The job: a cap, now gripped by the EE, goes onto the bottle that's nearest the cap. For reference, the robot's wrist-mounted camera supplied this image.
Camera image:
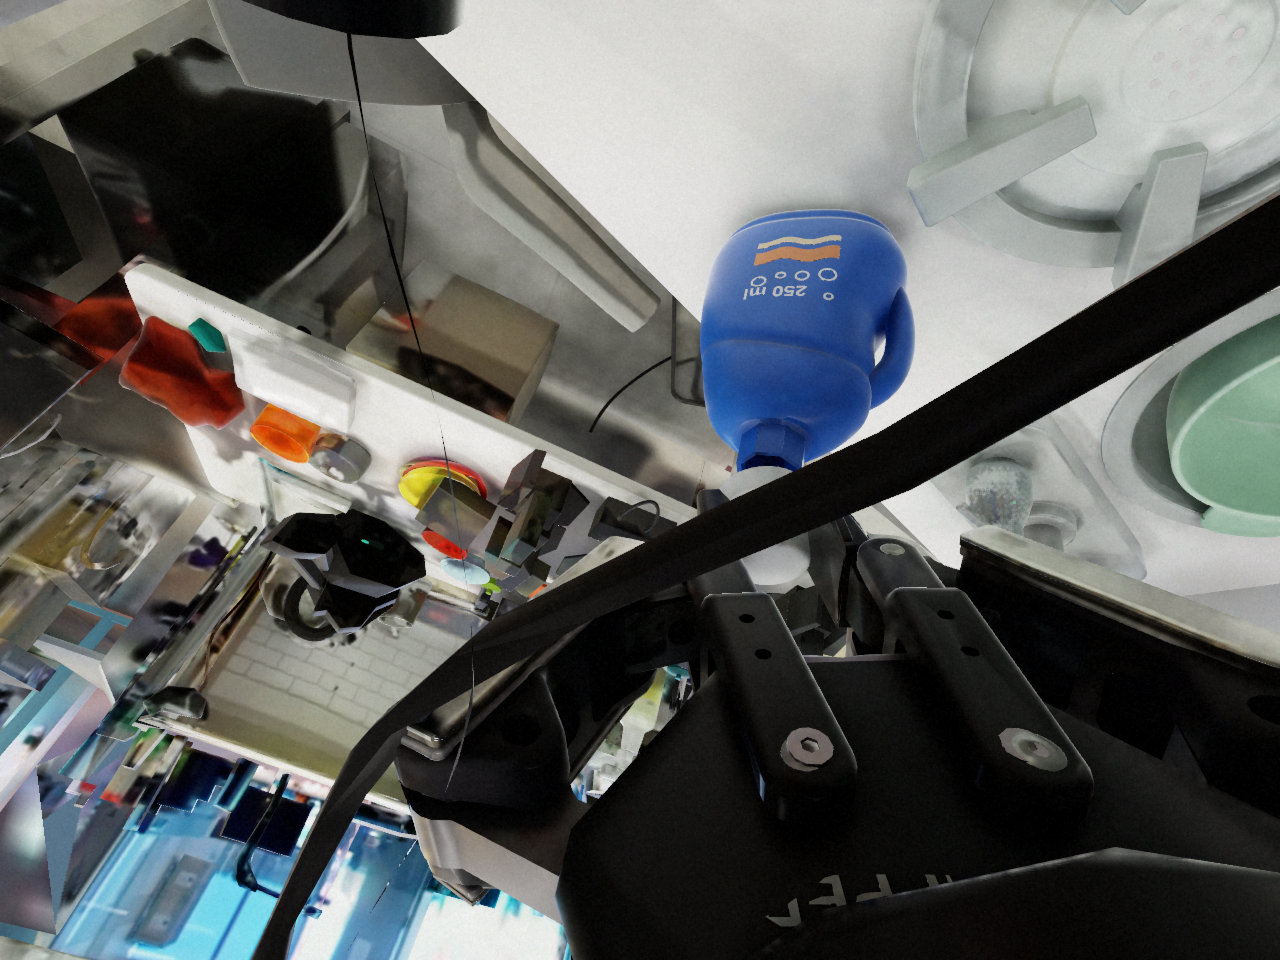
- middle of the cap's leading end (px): [761, 495]
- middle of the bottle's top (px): [768, 473]
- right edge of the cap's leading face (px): [807, 493]
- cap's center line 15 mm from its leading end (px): [769, 539]
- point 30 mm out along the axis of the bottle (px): [755, 560]
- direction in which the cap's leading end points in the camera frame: [0.00, -0.76, 0.65]
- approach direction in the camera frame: [0.24, -0.78, 0.58]
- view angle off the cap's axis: 51°
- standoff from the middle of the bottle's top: 11.2 mm
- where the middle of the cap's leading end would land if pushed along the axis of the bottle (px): [766, 464]
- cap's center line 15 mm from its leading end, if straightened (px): [754, 540]

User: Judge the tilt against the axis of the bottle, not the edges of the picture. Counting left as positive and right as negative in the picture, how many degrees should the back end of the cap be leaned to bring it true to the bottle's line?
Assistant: 14°

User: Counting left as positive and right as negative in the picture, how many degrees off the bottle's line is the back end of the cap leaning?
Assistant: -14°

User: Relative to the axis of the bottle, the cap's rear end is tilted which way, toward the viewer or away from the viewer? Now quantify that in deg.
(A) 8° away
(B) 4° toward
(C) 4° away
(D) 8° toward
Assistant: B

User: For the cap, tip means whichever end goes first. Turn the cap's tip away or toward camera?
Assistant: toward

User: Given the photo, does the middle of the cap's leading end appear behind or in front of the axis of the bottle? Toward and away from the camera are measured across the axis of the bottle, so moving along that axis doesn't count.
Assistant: in front

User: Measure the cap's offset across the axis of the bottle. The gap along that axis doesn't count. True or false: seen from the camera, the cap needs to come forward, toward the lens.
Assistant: False
